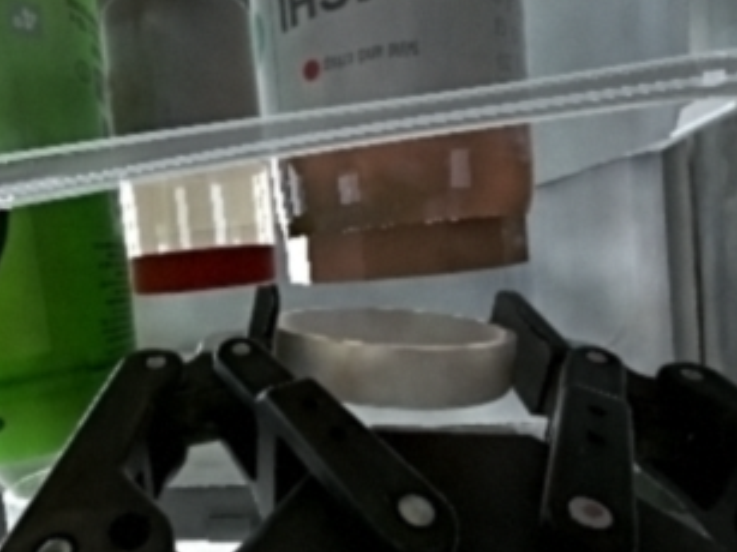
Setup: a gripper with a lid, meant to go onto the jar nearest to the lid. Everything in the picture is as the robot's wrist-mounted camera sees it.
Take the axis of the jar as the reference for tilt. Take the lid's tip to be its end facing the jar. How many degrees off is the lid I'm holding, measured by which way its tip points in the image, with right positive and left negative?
8°
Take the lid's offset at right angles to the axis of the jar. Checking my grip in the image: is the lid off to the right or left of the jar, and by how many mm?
Left, 6.1 mm
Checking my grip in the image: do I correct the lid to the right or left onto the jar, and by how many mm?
Right, 6.1 mm
